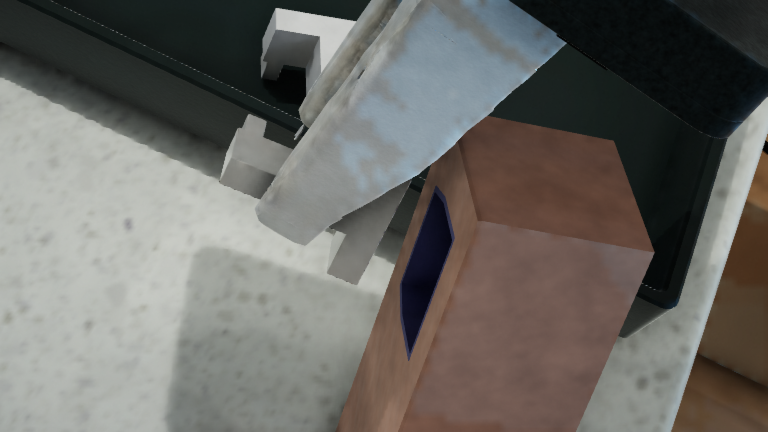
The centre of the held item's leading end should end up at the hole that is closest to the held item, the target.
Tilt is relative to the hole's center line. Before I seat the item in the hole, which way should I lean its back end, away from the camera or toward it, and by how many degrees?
Toward the camera, by 4.7 degrees.

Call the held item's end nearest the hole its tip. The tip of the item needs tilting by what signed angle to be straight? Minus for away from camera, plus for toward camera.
-4.7°

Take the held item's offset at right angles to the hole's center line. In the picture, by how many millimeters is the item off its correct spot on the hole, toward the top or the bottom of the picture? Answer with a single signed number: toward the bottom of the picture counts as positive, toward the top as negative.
-8.9 mm

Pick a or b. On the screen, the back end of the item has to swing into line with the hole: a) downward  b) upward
a

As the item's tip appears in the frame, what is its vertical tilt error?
Tip tilted down

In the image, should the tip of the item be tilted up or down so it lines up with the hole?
up

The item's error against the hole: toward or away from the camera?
Away

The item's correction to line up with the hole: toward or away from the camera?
Toward

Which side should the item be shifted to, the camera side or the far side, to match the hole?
The camera side, 5.9 mm.
